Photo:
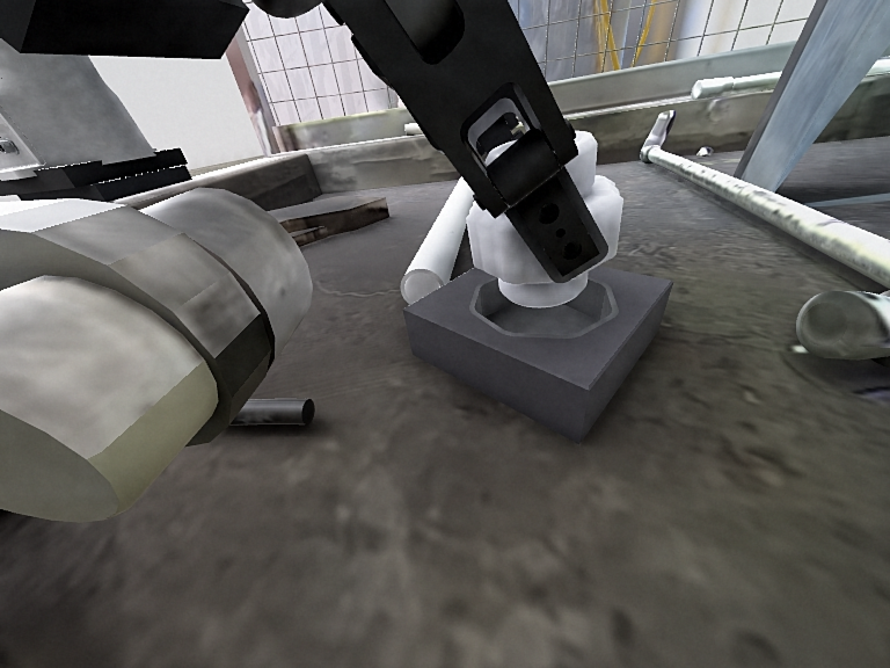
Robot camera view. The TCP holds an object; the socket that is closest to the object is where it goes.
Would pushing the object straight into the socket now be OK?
Not yet. Swing the object's rear end 4 deg right and 5 deg away from the camera, pivoting on its leading end. Shift the object 2 mm towards the camera. Then guide it straight in.
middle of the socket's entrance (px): (539, 297)
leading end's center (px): (541, 285)
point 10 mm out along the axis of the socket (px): (540, 280)
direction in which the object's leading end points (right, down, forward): [0.20, 0.77, 0.61]
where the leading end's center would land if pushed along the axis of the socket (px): (541, 295)
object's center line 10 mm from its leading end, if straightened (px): (542, 267)
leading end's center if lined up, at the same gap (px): (540, 287)
